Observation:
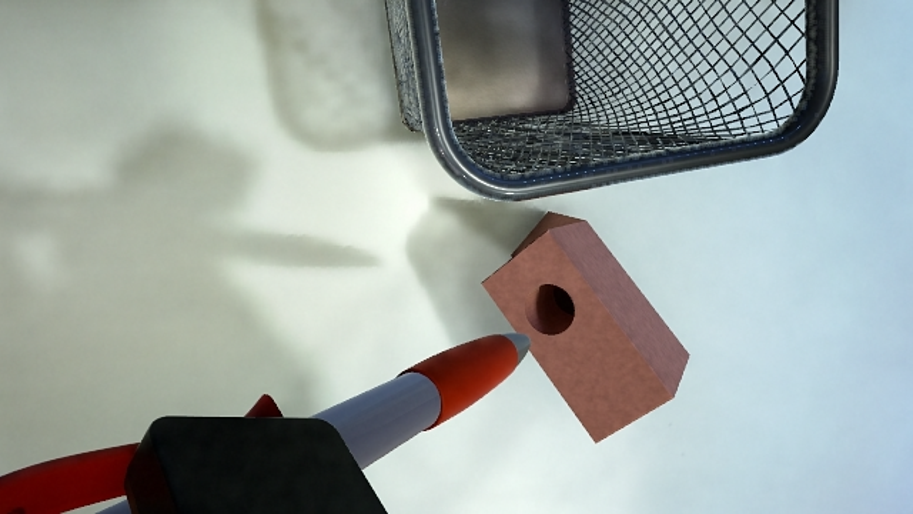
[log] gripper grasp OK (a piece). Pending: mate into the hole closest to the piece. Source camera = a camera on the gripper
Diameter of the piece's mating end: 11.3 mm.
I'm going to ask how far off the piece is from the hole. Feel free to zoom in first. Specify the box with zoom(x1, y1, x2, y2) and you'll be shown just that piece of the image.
zoom(440, 230, 620, 410)
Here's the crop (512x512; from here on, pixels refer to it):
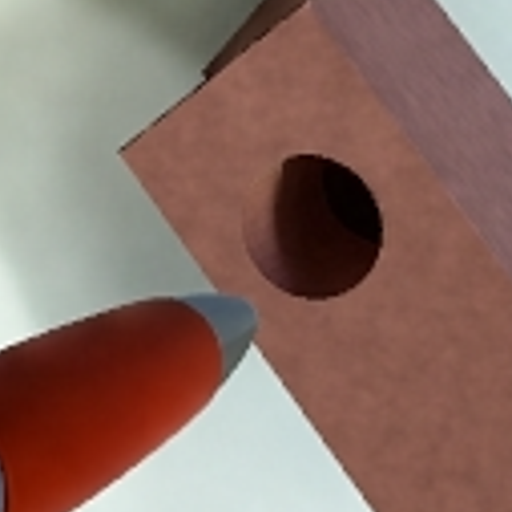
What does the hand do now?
Swing the piece's tail end 3 deg down in the image, pivoting on its leading end. Shift the piece 3.6 mm up in the image. Then slide it straight in.
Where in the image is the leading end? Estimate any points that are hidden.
(237, 319)
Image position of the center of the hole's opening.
(310, 227)
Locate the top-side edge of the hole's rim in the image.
(311, 154)
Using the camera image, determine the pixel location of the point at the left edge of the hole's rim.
(241, 220)
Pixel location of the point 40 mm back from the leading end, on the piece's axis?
(42, 425)
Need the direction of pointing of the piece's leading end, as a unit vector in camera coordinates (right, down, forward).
[0.43, -0.06, 0.90]
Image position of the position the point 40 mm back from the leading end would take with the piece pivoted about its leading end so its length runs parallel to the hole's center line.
(42, 455)
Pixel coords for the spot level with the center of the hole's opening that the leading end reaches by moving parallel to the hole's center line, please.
(317, 262)
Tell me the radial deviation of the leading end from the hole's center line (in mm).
3.7 mm
